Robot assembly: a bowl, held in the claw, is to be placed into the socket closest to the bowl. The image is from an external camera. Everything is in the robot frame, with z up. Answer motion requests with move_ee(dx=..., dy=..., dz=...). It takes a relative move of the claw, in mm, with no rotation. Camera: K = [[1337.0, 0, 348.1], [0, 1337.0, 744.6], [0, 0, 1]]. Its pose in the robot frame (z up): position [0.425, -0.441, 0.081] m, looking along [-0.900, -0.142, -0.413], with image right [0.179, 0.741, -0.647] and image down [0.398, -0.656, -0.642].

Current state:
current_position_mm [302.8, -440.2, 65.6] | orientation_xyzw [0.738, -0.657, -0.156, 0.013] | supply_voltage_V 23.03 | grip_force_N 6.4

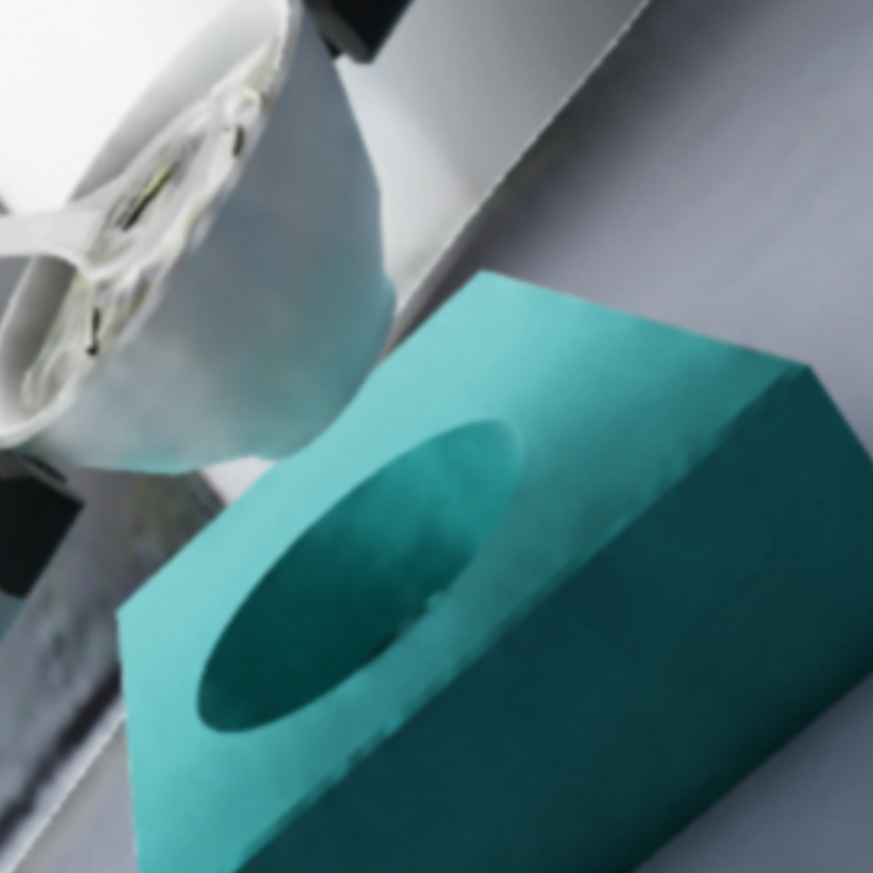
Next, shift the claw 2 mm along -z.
move_ee(dx=0.0, dy=0.0, dz=-2.0)
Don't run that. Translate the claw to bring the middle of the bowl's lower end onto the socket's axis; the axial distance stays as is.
move_ee(dx=-5.4, dy=-10.7, dz=0.0)
